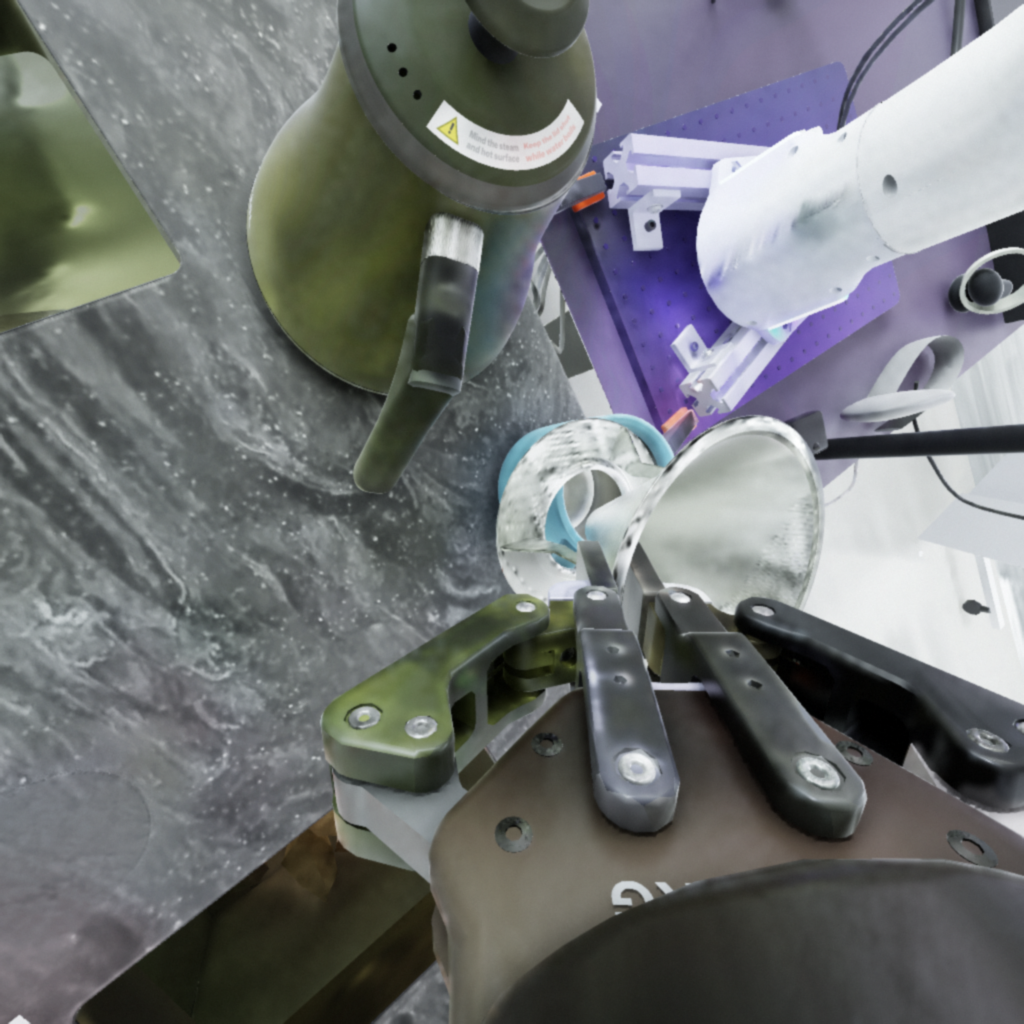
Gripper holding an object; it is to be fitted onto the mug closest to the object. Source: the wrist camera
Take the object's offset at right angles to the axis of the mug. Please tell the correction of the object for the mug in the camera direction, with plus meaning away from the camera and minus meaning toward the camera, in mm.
+34.3 mm
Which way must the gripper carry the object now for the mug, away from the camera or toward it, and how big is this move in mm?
Away from the camera, 34.3 mm.
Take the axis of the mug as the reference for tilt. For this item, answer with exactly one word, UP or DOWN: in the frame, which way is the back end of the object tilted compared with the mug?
DOWN
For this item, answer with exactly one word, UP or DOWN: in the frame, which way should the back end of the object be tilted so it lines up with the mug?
UP
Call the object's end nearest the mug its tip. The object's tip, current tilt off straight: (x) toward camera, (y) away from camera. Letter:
x
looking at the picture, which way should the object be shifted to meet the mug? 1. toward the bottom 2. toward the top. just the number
2
